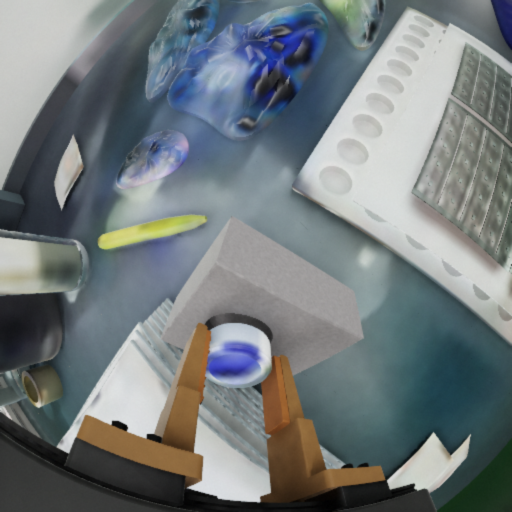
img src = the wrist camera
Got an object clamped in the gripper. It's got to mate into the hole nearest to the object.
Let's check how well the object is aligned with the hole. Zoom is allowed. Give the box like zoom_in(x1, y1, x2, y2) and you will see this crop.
zoom_in(170, 290, 280, 400)
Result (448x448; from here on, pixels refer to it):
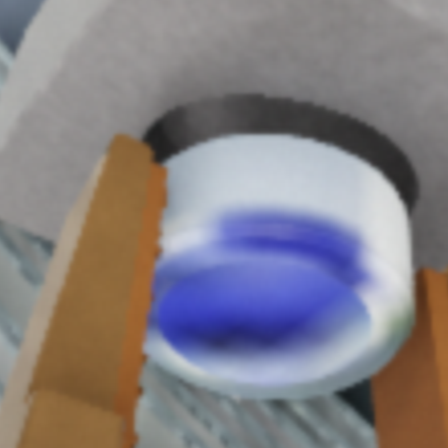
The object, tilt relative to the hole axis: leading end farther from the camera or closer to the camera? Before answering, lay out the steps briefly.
If it were straight, the object would be seen about 61° from end-on
It's seen about 49° from end-on
Its rear end leans 61 - 49 = 12° closer to the camera, so its leading end points farther from the camera
So: farther
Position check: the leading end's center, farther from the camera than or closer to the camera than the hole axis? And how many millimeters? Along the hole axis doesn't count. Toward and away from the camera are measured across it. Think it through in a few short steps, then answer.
Leading end at (270, 232), hole at (277, 180)
Gap along the axis ≈ 6.9 mm
Pushed straight in, it lands at (278, 182)
Its miss has a component of 1.5 px farther from the camera
Scale that way ≈ 4.49 px/mm
Offset = 1.5 / 4.49 = 0.3 mm
So: farther, 0.3 mm
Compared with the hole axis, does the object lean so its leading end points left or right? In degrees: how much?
left, 5°
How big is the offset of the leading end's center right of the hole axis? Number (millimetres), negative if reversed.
0.2
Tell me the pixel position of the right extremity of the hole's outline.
(416, 203)
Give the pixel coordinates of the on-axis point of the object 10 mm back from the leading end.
(266, 301)
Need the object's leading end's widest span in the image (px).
275 px
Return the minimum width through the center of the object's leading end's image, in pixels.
178 px
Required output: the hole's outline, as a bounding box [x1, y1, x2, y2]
[139, 94, 418, 249]
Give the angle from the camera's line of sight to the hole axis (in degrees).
58°
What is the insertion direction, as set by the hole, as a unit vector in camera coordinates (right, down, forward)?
[0.10, -0.63, 0.77]
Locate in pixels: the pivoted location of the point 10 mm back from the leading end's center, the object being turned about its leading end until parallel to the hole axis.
(256, 310)
